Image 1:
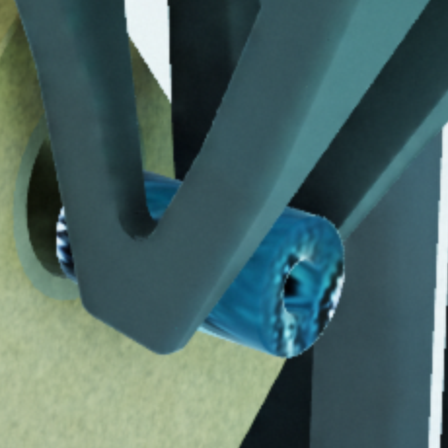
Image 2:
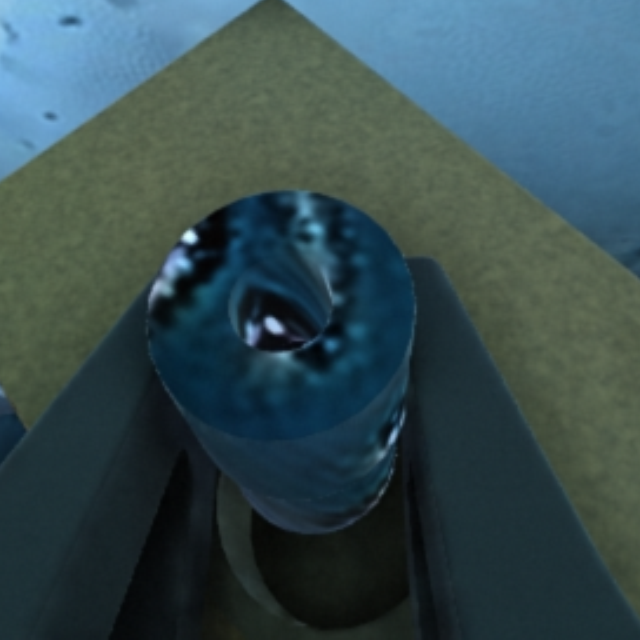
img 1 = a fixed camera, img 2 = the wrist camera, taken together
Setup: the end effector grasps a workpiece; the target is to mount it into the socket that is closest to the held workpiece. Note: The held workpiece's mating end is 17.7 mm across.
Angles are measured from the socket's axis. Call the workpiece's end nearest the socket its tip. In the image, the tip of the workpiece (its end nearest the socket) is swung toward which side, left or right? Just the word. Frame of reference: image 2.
left
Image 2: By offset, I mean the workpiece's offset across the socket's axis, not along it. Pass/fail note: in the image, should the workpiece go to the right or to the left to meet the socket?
To the right
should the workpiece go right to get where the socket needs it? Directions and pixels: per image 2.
yes
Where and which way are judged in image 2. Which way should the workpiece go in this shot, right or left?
It should go right.
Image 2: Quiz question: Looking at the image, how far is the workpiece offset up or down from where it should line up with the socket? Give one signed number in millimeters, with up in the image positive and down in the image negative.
+4 mm
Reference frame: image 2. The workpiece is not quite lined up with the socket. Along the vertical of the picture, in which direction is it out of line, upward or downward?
Upward
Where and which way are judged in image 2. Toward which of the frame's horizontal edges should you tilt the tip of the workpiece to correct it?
Toward the top edge
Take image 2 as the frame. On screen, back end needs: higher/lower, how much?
Lower, 4°
